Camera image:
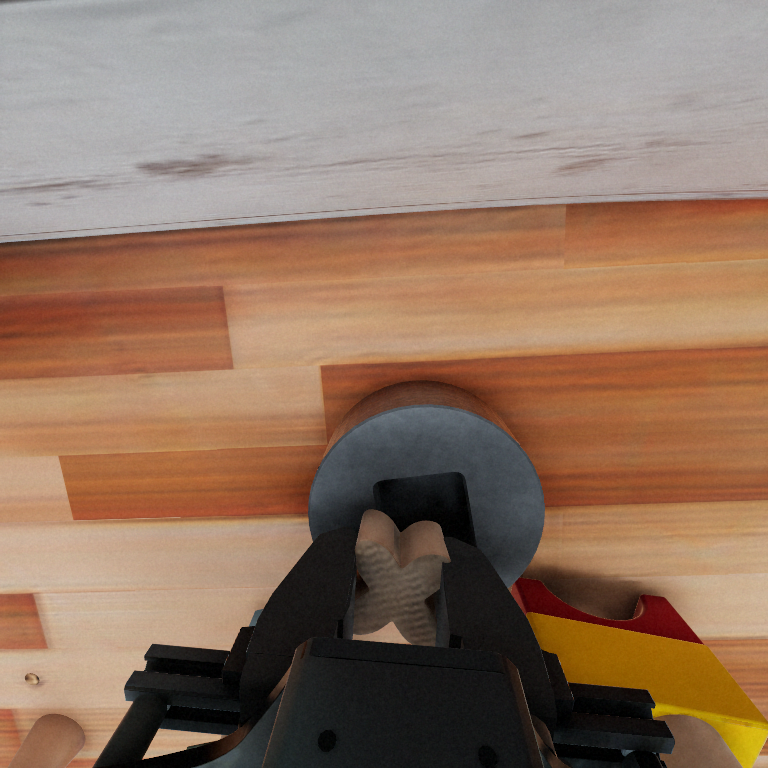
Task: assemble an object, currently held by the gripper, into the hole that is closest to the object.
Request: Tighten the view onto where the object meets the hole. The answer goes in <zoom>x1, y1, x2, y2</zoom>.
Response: <zoom>280, 440, 560, 720</zoom>
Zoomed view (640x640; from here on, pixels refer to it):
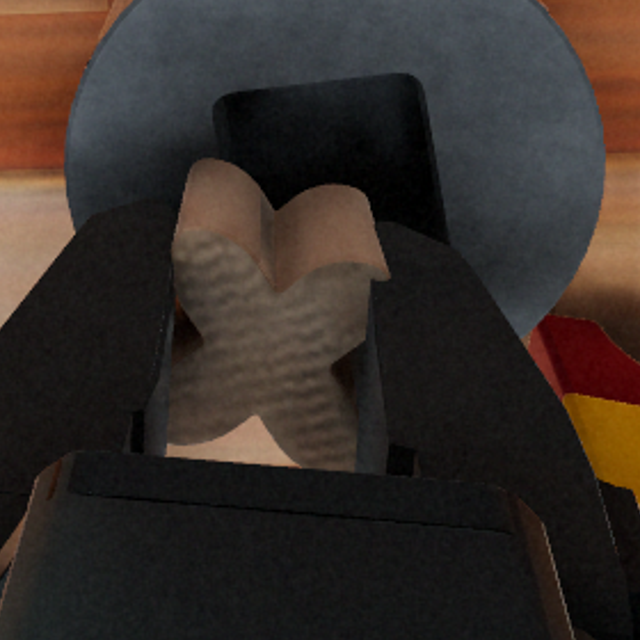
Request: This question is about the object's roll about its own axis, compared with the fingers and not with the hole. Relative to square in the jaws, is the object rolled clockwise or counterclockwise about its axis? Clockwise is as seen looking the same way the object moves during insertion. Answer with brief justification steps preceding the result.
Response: Across its leading end, its midline runs from [175, 247] to [360, 280]
Square in the fingers, that would run from [174, 256] to [361, 271]
So it's rolled about 5° clockwise
Answer: Clockwise
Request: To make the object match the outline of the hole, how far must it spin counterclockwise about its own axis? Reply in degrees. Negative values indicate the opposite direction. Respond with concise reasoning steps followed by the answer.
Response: Across its leading end, its midline runs from [175, 247] to [360, 280]
Matched to the hole, that would run from [175, 278] to [360, 249]
So it's rolled about 19° clockwise
Answer: 19
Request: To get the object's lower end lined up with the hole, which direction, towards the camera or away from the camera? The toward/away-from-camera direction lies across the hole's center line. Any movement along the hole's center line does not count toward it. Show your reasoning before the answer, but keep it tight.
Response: Leading end at [267, 264], hole at [332, 180]
Gap along the axis ≈ 3.2 mm
Pushed straight in, it lands at [267, 249]
Its miss has a component of 68.2 px away from the camera
Scale that way ≈ 6.55 px/mm
Offset = 68.2 / 6.55 = 10.4 mm
Answer: Towards
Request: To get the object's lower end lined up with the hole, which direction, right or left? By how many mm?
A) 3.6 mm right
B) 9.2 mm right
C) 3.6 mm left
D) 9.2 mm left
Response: B
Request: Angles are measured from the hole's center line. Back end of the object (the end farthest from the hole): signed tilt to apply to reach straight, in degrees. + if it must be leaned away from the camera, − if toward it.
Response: 12°
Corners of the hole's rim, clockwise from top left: [207, 96], [424, 64], [452, 260], [245, 288]
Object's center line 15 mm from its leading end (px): [268, 315]
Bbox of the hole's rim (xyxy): [207, 64, 452, 288]
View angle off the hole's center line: 30 degrees
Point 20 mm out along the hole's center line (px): [341, 270]
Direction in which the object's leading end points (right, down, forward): [0.03, -0.03, 1.00]
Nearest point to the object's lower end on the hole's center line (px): [333, 192]
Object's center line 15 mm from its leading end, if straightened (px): [266, 339]
